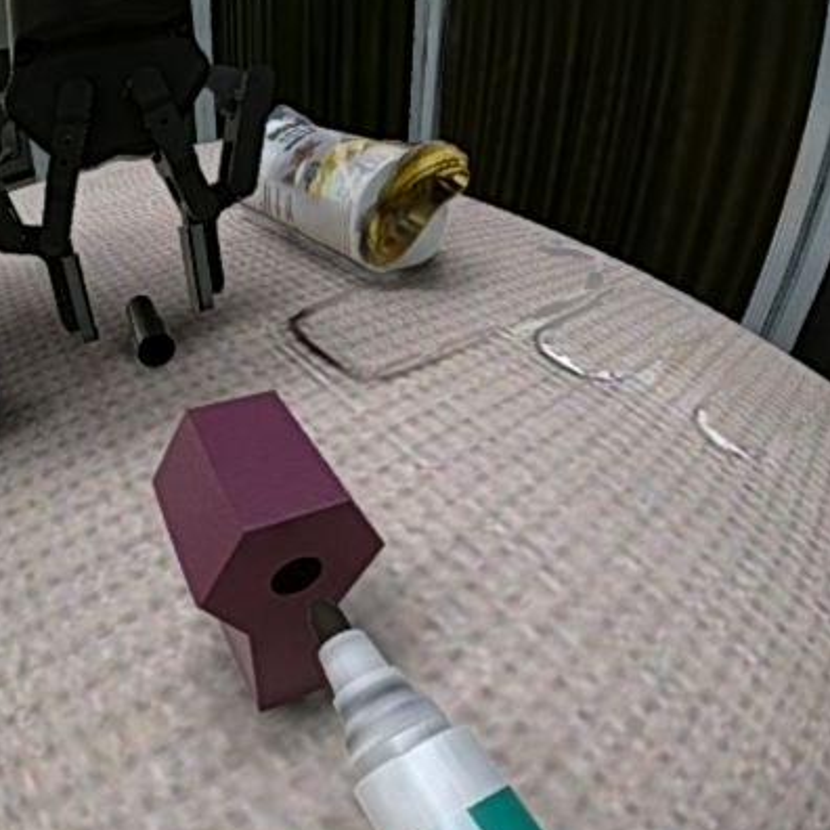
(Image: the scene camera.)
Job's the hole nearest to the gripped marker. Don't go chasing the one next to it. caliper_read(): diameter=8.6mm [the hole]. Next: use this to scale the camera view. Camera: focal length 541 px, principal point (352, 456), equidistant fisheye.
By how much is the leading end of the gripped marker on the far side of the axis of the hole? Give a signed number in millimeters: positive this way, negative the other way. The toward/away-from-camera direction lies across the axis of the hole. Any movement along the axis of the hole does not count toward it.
-2.4

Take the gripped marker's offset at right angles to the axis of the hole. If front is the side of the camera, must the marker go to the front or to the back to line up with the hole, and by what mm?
To the back, 2.4 mm.
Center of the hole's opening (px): (296, 576)
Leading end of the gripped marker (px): (315, 599)
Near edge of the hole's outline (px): (289, 562)
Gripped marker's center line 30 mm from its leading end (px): (426, 783)
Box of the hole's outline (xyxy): [270, 556, 322, 594]
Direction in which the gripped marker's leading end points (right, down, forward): [-0.46, -0.60, 0.65]

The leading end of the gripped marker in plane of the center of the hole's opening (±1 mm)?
No
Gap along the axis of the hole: 6.3 mm
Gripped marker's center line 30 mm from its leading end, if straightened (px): (427, 782)
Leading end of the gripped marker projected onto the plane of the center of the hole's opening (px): (296, 566)
